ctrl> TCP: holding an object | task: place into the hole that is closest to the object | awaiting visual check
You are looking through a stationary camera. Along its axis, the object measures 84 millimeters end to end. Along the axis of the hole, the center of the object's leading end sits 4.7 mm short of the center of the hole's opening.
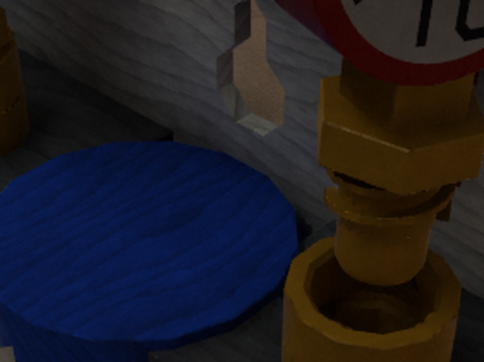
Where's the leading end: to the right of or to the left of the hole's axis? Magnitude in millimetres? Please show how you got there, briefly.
Leading end at (378,262), hole at (373,285)
Gap along the axis ≈ 4.7 mm
Pushed straight in, it lands at (375,284)
Its miss has a component of 2.2 px to the right
Scale that way ≈ 6.0 px/mm
Offset = 2.2 / 6.0 = 0.4 mm
Answer: 0.4 mm right
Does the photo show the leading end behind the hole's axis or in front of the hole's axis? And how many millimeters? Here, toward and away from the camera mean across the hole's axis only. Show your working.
Leading end at (378,262), hole at (373,285)
Gap along the axis ≈ 4.7 mm
Pushed straight in, it lands at (375,284)
Its miss has a component of 1.6 px away from the viewer
Scale that way ≈ 3.92 px/mm
Offset = 1.6 / 3.92 = 0.4 mm
Answer: 0.4 mm behind
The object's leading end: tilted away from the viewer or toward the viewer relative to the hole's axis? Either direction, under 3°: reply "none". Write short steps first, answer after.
Leading end at (378,262)
30 mm back along its center line: (403,98)
If it were straight, that would be at (394,105)
The difference has a component of 8.9 px away from the viewer
At about 3.59 px/mm, that's 8.9 / 3.59 = 2.5 mm
Its top leans asin(2.5 / 30) = 5° that way, so its leading end points toward the viewer
Answer: toward
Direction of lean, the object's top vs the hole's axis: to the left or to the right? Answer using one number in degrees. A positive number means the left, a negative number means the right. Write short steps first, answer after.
Leading end at (378,262)
30 mm back along its center line: (403,98)
If it were straight, that would be at (394,105)
The difference has a component of 7.5 px to the right
At about 6.81 px/mm, that's 7.5 / 6.81 = 1.1 mm
Its top leans asin(1.1 / 30) = 2° that way, so its leading end points to the left
Answer: -2
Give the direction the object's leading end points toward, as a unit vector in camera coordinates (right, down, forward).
[-0.10, 0.80, 0.59]
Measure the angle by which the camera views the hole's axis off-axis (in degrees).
49
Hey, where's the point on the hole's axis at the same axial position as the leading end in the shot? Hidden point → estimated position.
(375,264)
